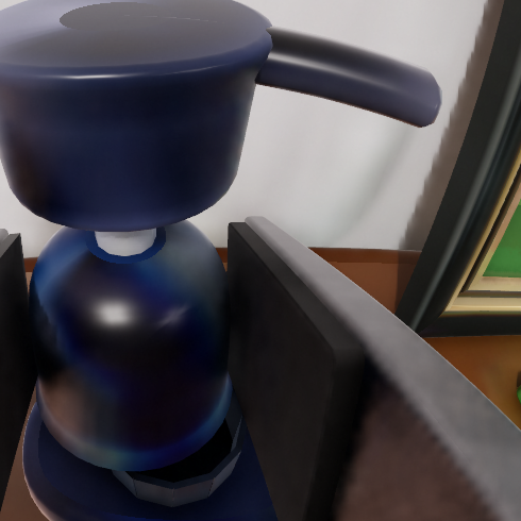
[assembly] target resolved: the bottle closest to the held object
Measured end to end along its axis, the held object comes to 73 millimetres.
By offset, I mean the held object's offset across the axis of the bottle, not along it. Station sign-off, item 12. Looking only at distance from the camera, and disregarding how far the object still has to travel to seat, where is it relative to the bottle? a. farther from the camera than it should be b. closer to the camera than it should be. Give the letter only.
a

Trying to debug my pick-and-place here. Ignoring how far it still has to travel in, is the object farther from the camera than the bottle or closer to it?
Farther

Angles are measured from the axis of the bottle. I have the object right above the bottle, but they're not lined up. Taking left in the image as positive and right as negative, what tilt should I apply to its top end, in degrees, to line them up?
2°

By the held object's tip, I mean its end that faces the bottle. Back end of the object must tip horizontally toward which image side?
Left

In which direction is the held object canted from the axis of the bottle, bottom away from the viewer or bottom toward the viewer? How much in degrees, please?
Toward, 5 degrees

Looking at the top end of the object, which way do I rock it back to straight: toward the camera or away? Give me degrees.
Toward the camera, 5°

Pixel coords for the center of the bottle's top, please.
(172, 414)

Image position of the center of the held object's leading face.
(133, 378)

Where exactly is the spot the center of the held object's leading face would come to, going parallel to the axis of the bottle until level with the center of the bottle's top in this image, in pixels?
(134, 384)

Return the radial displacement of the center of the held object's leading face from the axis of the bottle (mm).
10.7 mm
